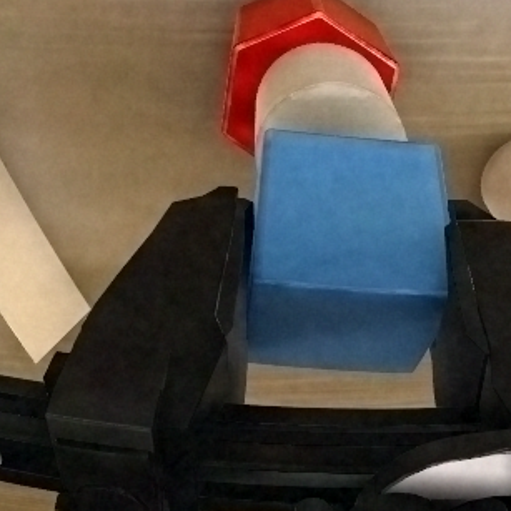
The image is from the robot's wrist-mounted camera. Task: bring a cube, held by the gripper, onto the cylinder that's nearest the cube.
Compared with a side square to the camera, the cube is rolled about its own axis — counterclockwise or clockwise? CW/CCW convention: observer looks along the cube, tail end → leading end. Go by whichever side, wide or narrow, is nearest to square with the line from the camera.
clockwise

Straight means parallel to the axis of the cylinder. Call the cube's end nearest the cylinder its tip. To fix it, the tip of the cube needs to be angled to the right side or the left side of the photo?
It needs to be angled to the left side.

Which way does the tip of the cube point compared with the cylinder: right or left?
Right

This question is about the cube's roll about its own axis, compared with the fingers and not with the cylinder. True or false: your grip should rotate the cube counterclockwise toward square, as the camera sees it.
True

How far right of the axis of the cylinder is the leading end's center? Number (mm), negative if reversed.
+0.6

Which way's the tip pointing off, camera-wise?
Toward the camera.

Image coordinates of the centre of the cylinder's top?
(331, 155)

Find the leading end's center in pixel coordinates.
(340, 186)

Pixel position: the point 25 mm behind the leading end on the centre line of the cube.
(340, 314)

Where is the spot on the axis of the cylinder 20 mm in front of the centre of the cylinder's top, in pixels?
(340, 203)

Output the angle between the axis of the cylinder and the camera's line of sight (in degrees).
24°

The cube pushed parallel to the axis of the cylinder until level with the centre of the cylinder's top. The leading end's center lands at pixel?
(334, 153)

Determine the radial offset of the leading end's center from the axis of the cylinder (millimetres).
0.7 mm

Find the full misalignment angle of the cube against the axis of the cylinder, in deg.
27°
